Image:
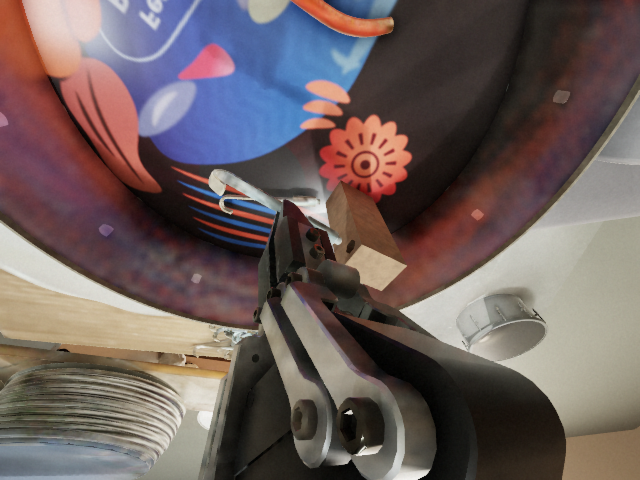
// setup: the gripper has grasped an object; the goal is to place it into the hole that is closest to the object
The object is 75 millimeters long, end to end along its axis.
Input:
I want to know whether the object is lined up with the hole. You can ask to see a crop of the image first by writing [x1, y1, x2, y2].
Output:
[290, 230, 390, 330]
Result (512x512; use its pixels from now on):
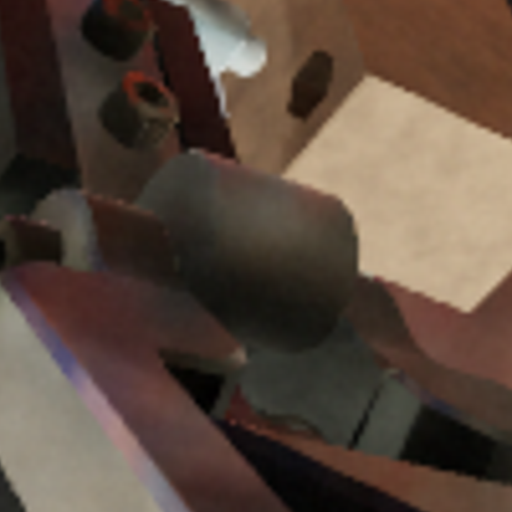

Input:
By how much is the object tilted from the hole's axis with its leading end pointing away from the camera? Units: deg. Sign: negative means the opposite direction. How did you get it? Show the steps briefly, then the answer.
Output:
Leading end at [259, 60]
10 mm back along its center line: [183, 17]
If it were straight, that would be at [183, 25]
The difference has a component of 4.6 px further from the camera
At about 3.34 px/mm, that's 4.6 / 3.34 = 1.4 mm
Its rear end leans asin(1.4 / 10) = 8° that way, so its leading end points nearer to the camera
Answer: -8

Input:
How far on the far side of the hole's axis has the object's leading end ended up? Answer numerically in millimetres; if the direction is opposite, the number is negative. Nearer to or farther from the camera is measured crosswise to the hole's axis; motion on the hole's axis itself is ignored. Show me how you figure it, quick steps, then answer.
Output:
Leading end at [259, 60], hole at [310, 85]
Gap along the axis ≈ 10.2 mm
Pushed straight in, it lands at [333, 95]
Its miss has a component of 25.3 px nearer to the camera
Scale that way ≈ 4.08 px/mm
Offset = 25.3 / 4.08 = 6.2 mm
Answer: -6.2

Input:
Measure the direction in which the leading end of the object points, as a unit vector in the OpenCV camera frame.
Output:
[0.85, 0.47, 0.22]

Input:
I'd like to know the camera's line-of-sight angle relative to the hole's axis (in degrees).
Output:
63°
